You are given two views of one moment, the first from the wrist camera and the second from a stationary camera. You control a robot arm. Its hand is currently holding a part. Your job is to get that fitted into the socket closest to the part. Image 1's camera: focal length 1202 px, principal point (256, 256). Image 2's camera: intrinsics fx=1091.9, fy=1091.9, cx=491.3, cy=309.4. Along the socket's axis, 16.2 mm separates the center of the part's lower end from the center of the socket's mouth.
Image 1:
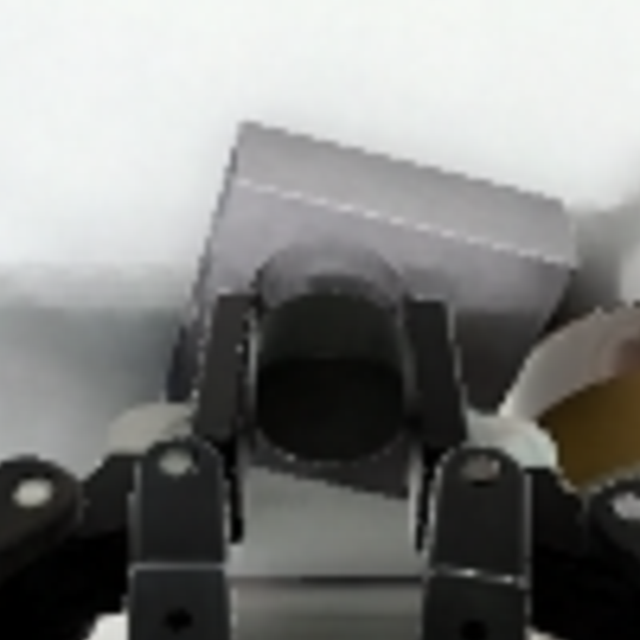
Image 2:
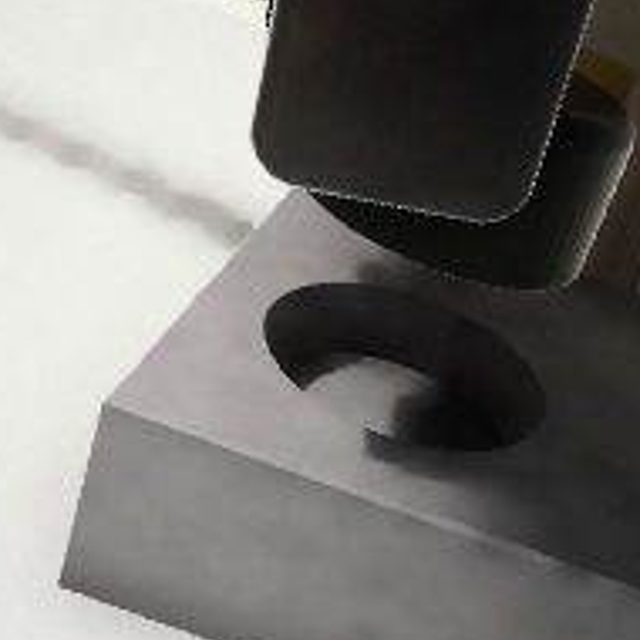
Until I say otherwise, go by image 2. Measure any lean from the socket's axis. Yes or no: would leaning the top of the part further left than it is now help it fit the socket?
yes

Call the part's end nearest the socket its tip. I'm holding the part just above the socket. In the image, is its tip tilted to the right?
No

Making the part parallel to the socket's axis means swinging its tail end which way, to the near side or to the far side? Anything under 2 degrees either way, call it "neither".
neither

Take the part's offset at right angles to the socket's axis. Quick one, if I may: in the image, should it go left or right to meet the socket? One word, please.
right

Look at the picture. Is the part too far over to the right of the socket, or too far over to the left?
left
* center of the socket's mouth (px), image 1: (328, 302)
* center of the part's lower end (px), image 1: (329, 351)
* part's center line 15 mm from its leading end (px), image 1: (328, 414)
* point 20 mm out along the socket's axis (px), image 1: (326, 375)
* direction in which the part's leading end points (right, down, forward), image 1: [0.06, -0.64, 0.77]
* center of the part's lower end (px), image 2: (440, 211)
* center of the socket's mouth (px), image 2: (408, 358)
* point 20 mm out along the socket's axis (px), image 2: (475, 183)
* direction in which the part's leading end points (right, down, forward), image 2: [-0.38, 0.84, 0.40]
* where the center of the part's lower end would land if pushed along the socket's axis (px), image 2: (388, 352)
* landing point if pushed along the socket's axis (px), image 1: (330, 293)
